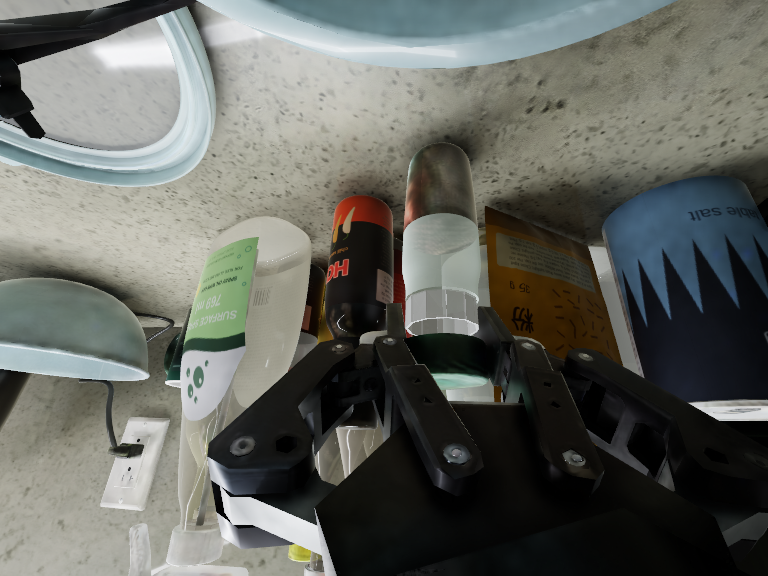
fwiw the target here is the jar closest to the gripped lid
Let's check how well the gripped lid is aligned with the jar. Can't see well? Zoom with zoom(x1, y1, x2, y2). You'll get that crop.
zoom(360, 260, 510, 410)
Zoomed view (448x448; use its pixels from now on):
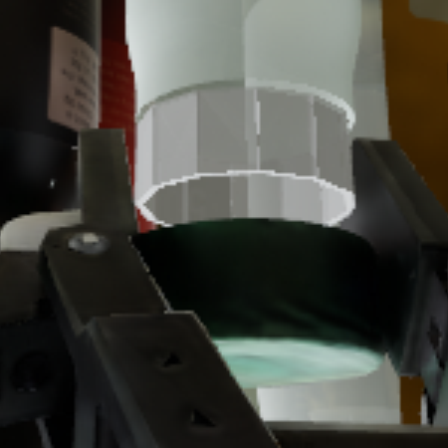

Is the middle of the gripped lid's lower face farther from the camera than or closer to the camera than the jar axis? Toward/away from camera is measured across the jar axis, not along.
closer

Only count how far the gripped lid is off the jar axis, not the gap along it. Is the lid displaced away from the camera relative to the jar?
No

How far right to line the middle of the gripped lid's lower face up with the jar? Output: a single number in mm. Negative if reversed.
0.8

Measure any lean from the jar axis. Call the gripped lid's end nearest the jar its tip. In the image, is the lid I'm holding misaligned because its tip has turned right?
No

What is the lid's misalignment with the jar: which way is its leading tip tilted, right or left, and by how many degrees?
Left, 1.7 degrees

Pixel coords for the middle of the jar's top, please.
(244, 207)

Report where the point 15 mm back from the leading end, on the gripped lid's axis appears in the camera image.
(246, 351)

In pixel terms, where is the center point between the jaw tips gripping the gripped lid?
(229, 179)

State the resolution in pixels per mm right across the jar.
6.1

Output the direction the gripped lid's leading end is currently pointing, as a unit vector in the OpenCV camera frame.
[0.02, -0.90, 0.43]

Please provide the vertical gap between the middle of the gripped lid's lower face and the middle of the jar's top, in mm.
9.2 mm

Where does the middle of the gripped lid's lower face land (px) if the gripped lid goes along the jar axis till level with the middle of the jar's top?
(239, 201)

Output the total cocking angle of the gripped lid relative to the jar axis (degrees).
1.9 deg
